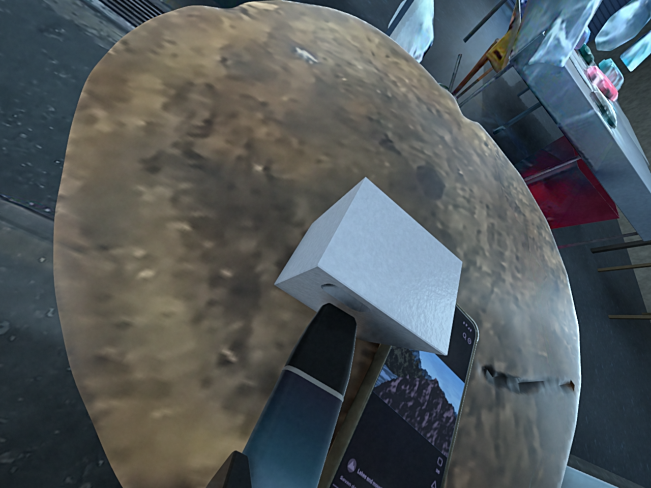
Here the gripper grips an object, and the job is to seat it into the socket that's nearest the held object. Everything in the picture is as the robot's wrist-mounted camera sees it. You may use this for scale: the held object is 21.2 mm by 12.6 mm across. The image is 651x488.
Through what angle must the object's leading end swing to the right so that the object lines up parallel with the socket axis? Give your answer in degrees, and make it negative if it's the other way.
1.8
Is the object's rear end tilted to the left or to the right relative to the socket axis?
Right
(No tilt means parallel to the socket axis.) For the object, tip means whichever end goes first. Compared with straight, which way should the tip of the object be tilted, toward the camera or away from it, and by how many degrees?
Toward the camera, 11.0°
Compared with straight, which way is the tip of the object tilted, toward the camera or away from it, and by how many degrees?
Away from the camera, 11.0°
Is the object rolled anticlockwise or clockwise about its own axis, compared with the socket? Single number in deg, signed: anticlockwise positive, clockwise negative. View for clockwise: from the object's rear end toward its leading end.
12.0
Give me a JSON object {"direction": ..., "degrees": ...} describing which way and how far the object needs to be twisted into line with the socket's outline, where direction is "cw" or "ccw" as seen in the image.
{"direction": "cw", "degrees": 12.0}
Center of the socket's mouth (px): (345, 298)
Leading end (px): (340, 311)
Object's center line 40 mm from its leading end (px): (293, 430)
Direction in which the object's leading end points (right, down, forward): [0.38, -0.67, 0.63]
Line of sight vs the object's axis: 64.6°
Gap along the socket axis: 0.52 cm
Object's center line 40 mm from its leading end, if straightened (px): (290, 425)
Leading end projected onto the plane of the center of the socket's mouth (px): (345, 300)
